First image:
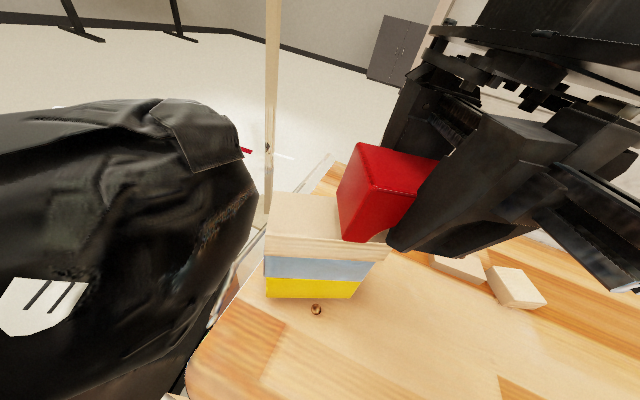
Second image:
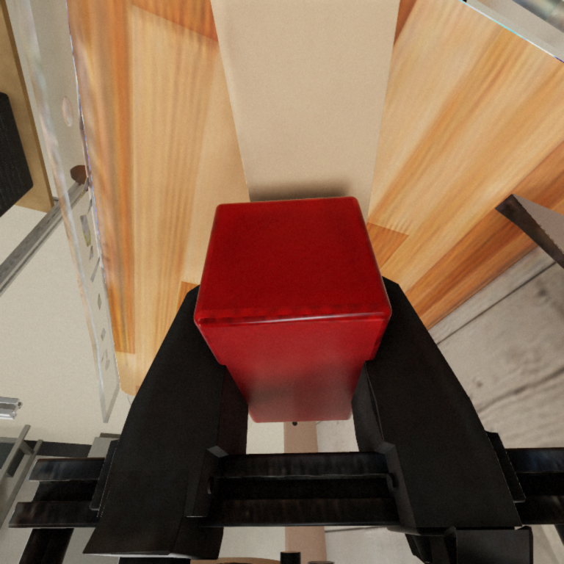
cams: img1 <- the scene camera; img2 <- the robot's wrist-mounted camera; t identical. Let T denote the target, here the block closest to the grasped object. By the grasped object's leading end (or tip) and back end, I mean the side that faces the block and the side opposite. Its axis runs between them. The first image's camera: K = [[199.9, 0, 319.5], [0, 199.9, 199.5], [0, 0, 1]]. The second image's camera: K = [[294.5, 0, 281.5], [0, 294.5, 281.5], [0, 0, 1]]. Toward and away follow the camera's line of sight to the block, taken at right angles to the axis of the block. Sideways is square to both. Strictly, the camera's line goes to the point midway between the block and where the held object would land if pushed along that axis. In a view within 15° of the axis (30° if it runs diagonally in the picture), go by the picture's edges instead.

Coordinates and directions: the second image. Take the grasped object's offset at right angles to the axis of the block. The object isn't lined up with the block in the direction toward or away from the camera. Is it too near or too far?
Too far

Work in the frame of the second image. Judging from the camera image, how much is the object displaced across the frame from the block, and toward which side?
6.3 mm toward the left

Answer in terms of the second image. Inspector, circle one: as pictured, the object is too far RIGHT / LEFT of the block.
Left

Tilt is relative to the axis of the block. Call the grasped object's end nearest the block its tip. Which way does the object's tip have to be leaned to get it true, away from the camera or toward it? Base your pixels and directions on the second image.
Away
